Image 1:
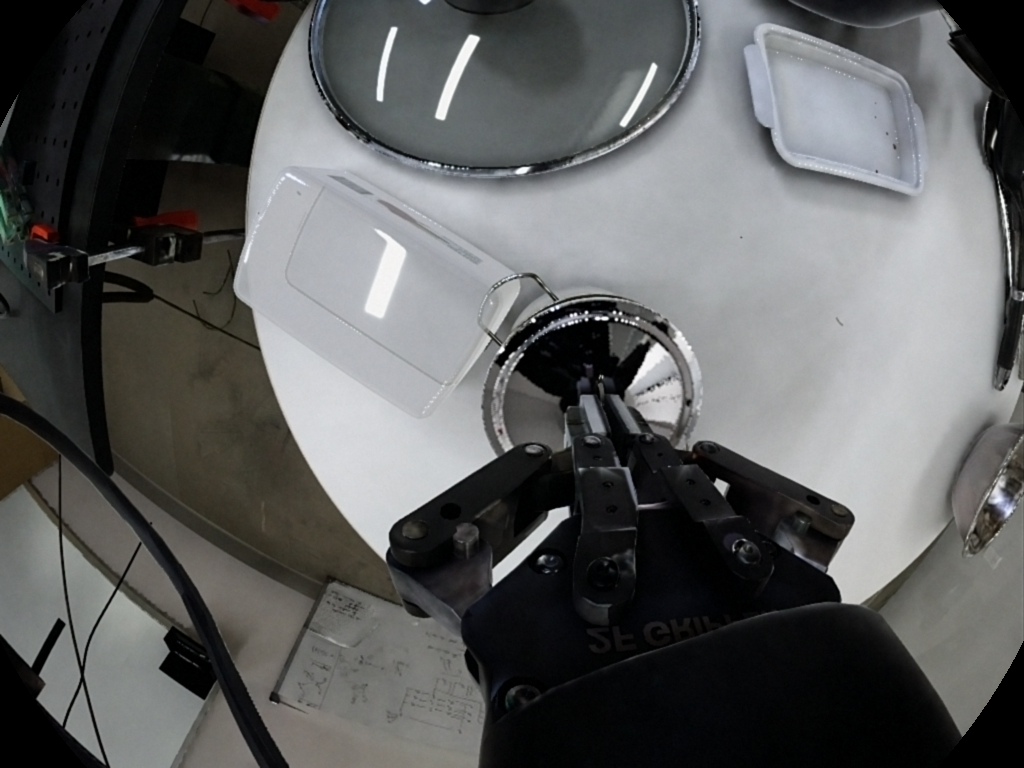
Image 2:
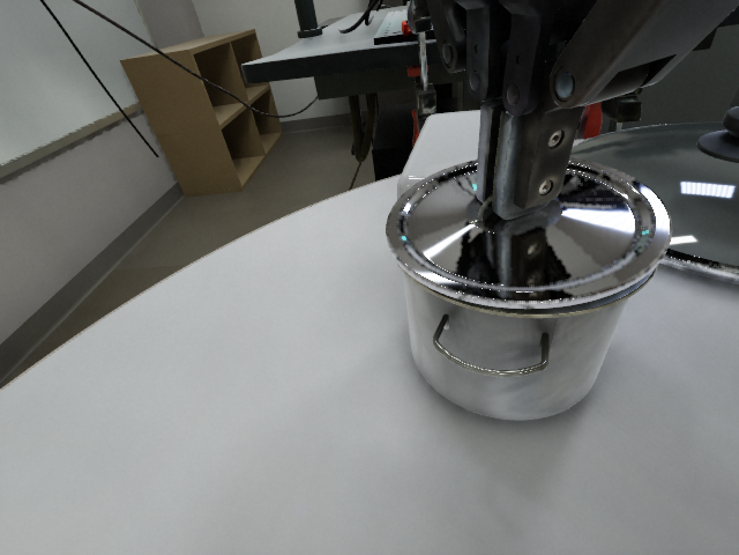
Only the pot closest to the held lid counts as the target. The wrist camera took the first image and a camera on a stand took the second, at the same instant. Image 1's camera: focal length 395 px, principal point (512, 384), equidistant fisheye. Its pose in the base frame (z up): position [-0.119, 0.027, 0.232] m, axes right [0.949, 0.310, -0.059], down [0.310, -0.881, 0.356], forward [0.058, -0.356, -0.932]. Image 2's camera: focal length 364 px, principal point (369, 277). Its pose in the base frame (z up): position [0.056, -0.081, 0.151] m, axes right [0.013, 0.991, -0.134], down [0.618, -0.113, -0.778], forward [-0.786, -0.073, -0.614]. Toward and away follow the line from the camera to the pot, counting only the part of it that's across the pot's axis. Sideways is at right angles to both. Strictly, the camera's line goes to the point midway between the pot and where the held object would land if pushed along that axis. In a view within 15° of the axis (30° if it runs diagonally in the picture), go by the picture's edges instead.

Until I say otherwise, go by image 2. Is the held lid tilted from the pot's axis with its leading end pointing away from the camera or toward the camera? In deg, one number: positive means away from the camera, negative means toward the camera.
4
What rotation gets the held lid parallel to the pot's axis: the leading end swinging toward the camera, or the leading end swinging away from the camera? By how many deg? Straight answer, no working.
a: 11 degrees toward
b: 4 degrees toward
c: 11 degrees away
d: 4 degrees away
b
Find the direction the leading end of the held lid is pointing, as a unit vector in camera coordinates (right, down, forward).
[0.19, 0.74, 0.64]
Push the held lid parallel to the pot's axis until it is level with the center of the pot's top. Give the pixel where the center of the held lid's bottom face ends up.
(510, 229)
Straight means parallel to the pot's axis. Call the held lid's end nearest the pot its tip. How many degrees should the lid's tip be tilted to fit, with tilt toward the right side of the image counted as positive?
-2°
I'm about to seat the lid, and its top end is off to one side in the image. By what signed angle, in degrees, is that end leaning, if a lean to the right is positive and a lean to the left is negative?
-2°
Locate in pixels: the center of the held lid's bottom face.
(511, 217)
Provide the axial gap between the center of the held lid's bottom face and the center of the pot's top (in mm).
6 mm
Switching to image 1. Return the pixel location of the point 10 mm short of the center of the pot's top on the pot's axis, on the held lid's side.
(596, 411)
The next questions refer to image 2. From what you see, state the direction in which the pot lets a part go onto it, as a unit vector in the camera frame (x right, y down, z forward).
[0.13, 0.78, 0.61]
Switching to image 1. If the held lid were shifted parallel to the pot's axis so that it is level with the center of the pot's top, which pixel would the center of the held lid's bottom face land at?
(593, 403)
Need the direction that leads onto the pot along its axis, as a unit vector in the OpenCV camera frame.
[0.06, -0.36, 0.93]
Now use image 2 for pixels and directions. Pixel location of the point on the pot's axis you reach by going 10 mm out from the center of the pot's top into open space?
(514, 207)
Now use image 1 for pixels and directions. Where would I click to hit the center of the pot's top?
(593, 402)
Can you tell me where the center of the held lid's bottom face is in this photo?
(595, 408)
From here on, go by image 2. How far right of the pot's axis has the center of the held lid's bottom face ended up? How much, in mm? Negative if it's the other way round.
-1
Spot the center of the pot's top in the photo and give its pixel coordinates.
(511, 229)
